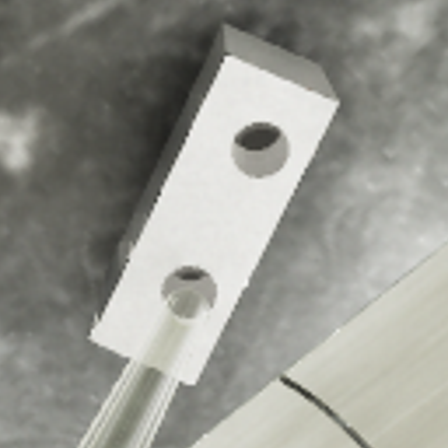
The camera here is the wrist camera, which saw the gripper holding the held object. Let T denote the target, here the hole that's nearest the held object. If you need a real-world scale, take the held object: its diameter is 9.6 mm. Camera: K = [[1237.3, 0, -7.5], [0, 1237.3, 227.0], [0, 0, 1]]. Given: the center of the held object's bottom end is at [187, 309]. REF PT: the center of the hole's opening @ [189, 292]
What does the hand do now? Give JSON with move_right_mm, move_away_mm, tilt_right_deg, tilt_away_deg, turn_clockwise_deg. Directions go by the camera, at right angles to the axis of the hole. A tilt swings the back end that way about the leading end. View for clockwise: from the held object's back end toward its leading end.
{"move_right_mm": 0.2, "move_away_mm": -1.9, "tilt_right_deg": 7, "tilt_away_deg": 4, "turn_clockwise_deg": 0}
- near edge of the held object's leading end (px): [188, 287]
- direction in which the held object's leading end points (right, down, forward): [0.29, -0.21, 0.93]
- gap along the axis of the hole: 5.6 mm
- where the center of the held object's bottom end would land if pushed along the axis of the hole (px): [187, 300]
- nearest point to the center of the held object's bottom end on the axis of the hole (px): [188, 300]
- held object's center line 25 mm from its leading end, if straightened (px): [185, 352]
